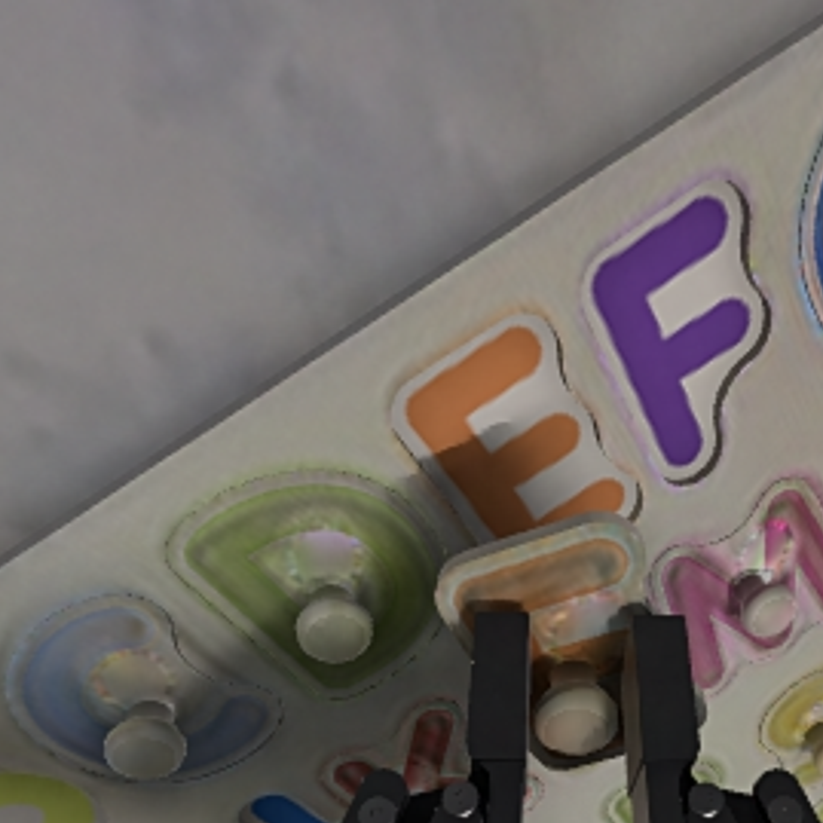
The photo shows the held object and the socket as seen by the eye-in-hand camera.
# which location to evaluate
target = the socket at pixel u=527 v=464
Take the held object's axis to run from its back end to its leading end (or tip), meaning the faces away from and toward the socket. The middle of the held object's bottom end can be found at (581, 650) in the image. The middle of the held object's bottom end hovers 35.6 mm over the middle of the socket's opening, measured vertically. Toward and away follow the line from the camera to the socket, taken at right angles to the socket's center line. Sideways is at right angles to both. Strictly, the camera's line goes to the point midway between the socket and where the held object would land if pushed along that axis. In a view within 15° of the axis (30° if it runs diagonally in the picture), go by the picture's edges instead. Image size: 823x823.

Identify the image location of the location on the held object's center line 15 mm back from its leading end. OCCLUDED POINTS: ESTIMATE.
(585, 719)

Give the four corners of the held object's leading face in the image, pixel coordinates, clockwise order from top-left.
(420, 567), (627, 492), (712, 717), (547, 765)

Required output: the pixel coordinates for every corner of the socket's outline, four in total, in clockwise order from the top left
(370, 407), (534, 289), (654, 511), (522, 600)

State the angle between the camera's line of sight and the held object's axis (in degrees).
41°

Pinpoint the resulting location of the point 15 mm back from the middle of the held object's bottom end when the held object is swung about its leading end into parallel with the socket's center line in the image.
(614, 711)

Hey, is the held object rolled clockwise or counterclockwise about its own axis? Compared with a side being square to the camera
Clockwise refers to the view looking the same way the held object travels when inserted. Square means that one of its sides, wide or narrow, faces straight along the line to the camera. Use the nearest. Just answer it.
Counterclockwise

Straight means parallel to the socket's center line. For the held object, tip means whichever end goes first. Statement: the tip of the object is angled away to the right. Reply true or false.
true

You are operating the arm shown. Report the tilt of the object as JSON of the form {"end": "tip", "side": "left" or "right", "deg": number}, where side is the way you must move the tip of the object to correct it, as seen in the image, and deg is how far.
{"end": "tip", "side": "left", "deg": 15}

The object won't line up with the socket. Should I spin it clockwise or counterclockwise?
Spin it 8° counterclockwise.

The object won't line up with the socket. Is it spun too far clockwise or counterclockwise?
It's spun 8° too far clockwise.

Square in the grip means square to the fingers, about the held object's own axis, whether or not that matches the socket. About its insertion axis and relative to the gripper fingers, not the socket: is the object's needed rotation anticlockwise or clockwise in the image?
clockwise

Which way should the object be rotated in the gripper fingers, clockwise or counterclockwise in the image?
Clockwise

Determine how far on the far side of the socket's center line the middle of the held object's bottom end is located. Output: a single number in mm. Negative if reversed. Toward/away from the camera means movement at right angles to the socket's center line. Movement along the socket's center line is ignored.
13

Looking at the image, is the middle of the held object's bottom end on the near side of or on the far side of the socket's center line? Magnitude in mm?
Far side, 13 mm
